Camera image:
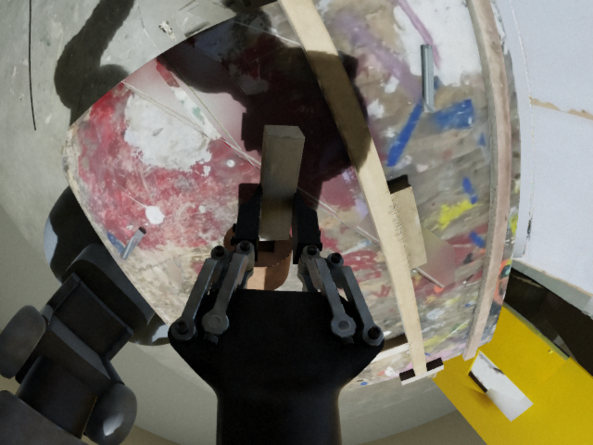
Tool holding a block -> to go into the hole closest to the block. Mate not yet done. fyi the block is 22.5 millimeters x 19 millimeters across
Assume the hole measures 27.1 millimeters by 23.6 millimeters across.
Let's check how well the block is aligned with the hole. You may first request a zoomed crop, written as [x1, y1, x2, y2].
[210, 150, 380, 320]
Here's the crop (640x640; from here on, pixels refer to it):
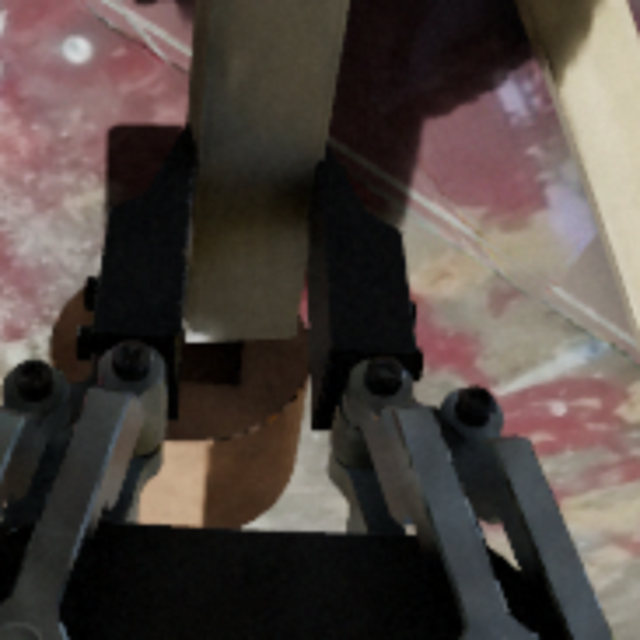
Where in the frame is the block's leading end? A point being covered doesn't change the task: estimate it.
(234, 309)
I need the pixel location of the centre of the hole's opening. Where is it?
(181, 341)
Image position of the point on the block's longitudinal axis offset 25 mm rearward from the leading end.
(244, 214)
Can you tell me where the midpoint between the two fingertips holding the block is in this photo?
(253, 134)
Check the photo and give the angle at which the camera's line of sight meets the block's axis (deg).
48
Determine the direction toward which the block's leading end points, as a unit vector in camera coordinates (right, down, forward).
[-0.13, 0.76, 0.64]
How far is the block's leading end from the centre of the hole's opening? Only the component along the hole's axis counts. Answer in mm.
12 mm
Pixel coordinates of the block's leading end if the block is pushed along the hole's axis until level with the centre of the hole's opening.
(231, 348)
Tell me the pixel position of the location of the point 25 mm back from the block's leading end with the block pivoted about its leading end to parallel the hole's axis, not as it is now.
(242, 214)
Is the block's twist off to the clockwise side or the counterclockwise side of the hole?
counterclockwise
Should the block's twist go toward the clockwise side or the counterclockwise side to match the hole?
clockwise
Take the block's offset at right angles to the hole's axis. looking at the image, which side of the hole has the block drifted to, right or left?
right
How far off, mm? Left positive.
-11 mm
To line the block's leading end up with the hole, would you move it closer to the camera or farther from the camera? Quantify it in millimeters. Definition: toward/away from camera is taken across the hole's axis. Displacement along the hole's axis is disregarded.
1 mm farther
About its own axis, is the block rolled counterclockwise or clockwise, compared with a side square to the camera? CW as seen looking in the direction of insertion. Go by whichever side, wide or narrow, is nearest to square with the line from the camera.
Counterclockwise
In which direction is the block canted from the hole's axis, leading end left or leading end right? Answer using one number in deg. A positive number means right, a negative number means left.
-1
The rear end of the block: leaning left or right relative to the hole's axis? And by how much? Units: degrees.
1° right
